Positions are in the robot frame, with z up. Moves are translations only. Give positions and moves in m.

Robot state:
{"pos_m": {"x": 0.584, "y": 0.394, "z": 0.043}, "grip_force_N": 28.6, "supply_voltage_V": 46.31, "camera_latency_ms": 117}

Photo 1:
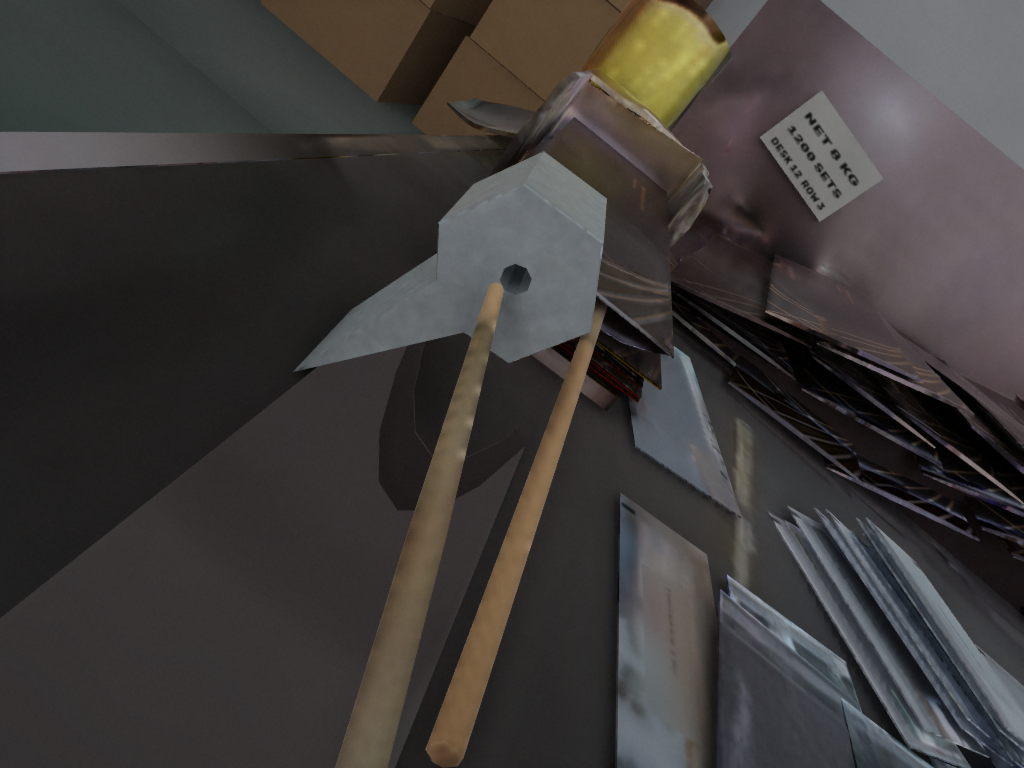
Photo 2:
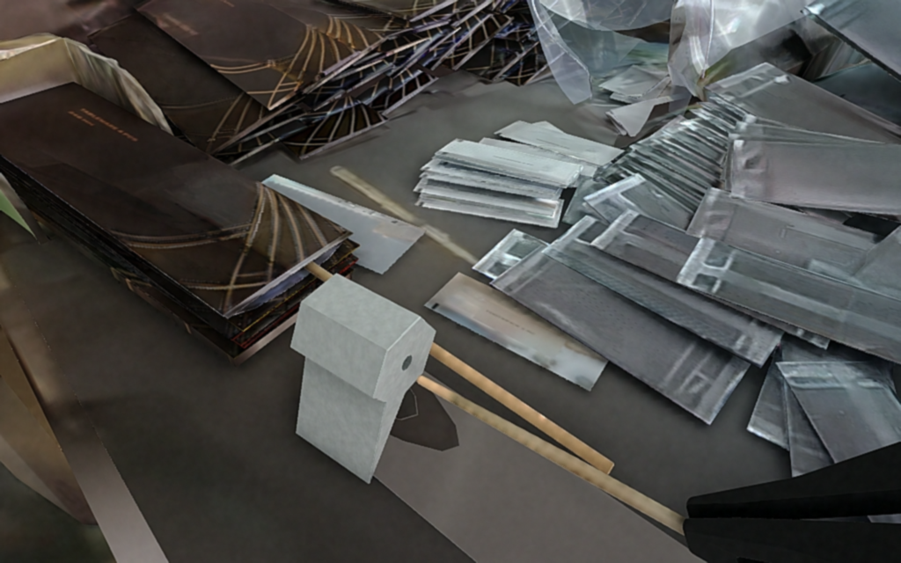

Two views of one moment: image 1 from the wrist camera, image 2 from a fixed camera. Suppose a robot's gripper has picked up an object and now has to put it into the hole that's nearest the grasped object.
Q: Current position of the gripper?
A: {"x": 0.584, "y": 0.394, "z": 0.043}
